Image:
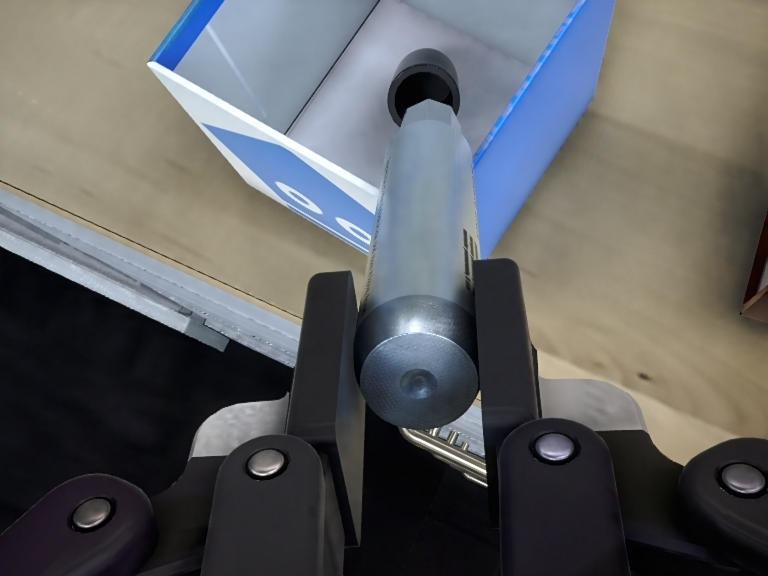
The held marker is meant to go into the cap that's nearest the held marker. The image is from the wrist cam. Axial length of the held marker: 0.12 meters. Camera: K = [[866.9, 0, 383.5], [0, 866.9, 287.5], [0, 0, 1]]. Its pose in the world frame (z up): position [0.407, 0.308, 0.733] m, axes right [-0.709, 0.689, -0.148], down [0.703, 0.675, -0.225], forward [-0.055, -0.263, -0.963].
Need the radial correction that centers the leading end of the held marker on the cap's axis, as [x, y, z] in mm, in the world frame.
[2.2, -1.7, -0.1]

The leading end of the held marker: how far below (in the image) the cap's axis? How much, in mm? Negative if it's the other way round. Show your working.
Leading end at (430, 128), cap at (423, 101)
Gap along the axis ≈ 35.3 mm
Pushed straight in, it lands at (432, 99)
Its miss has a component of 1.9 px toward the top of the picture
Scale that way ≈ 3.3 px/mm
Offset = 1.9 / 3.3 = 0.6 mm
Answer: -0.6

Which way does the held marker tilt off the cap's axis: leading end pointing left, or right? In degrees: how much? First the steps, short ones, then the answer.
Leading end at (430, 128)
50 mm back along its center line: (426, 203)
If it were straight, that would be at (424, 187)
The difference has a component of 1.5 px right
At about 4.67 px/mm, that's 1.5 / 4.67 = 0.3 mm
Its rear end leans asin(0.3 / 50) = 0° that way
Answer: 0°

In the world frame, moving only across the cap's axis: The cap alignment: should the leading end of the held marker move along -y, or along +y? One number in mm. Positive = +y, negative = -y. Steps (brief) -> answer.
Move right ≈ -2.7 mm, along [-0.68, 0.72, -0.09]
Move toward the bottom of the picture ≈ 0.6 mm, along [0.61, 0.50, -0.61]
y: -2.7 × 0.72 + 0.6 × 0.5 = -1.6 mm
Answer: -1.6

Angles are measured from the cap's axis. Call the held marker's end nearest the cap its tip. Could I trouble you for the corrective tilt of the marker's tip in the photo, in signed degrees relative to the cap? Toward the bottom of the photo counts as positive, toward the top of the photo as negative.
+4°

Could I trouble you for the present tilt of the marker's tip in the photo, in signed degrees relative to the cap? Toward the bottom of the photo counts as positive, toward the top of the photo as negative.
-4°
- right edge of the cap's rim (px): (453, 101)
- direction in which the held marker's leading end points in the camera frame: [0.06, -0.48, 0.87]
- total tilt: 4°
